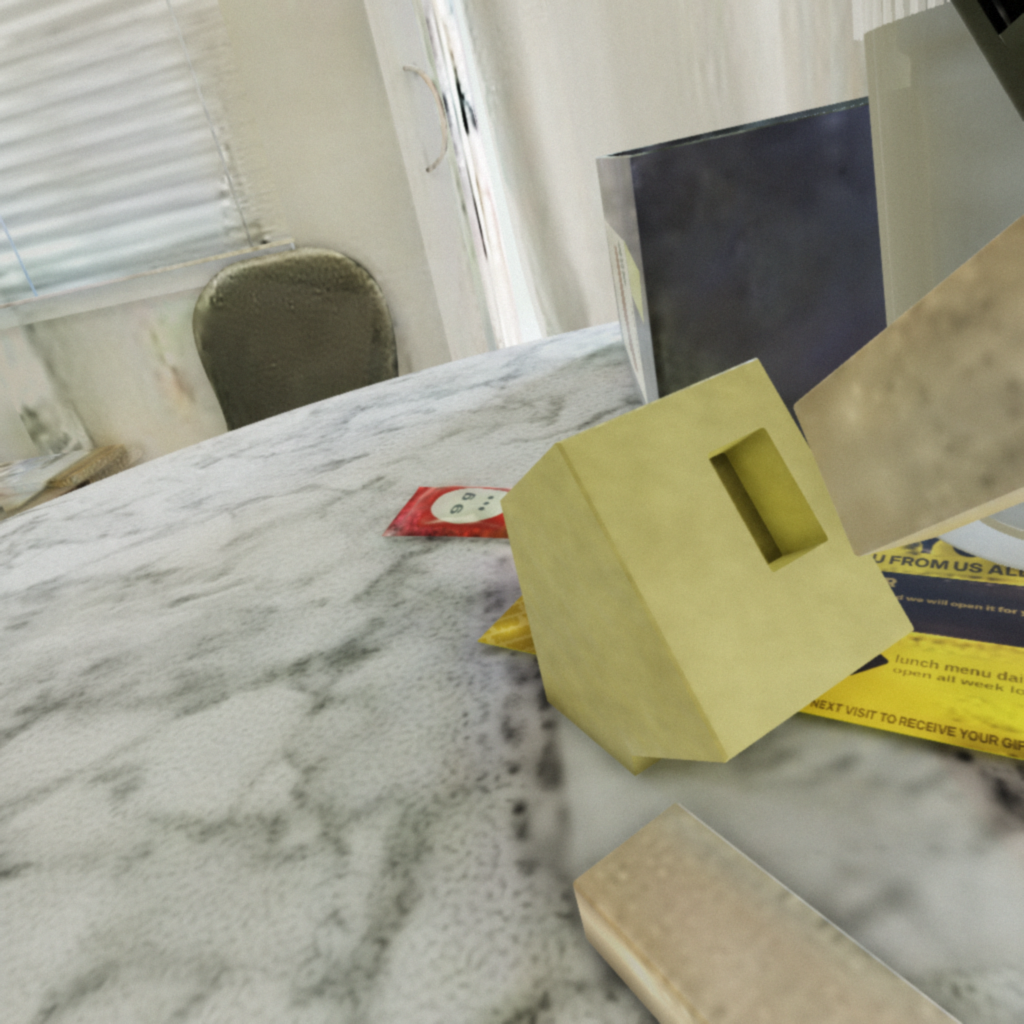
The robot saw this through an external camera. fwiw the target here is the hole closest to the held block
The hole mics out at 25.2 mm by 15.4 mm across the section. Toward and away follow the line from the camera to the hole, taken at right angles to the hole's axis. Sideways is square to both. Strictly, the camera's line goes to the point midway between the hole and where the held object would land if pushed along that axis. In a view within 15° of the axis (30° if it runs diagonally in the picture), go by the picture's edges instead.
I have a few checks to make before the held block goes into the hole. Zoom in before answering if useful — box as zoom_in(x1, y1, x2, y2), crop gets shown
zoom_in(424, 210, 1024, 810)
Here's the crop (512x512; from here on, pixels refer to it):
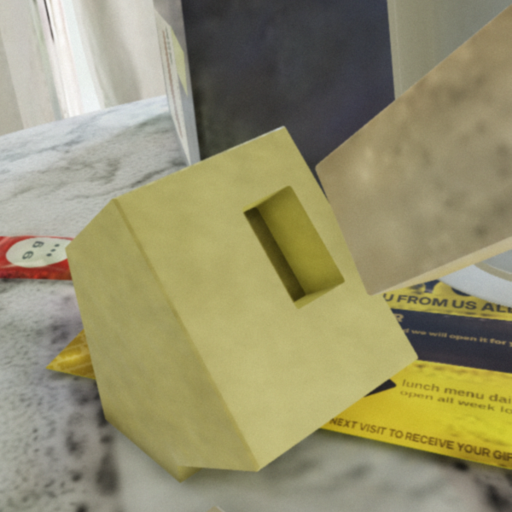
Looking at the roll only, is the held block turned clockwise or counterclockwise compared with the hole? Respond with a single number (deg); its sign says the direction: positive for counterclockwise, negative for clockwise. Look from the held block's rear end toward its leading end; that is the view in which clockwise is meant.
-14
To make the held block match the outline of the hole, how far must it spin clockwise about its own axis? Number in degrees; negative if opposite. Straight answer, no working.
-14
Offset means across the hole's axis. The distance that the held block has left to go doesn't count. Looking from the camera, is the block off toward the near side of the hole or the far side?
Near side
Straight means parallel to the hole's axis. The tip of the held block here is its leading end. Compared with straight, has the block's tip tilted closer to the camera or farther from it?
Farther from the camera.
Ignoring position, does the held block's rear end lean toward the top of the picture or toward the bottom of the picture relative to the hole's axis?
up
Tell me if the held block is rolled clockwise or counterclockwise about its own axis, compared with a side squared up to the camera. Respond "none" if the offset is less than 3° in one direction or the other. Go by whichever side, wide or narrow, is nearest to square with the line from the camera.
clockwise
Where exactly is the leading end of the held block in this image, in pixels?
(372, 222)
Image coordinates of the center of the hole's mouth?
(293, 245)
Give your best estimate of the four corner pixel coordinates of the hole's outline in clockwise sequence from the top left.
(240, 208), (290, 184), (345, 281), (297, 309)
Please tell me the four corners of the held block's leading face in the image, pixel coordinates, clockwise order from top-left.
(311, 166), (378, 155), (435, 280), (366, 297)
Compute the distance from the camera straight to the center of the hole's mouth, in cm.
14.8 cm
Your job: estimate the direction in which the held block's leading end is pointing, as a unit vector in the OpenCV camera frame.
[-0.21, 0.33, 0.92]
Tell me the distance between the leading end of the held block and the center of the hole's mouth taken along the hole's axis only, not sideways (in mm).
30.2
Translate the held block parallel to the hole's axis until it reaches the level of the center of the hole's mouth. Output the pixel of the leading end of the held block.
(272, 267)
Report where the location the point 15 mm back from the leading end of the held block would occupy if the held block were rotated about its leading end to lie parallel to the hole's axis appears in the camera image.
(444, 190)
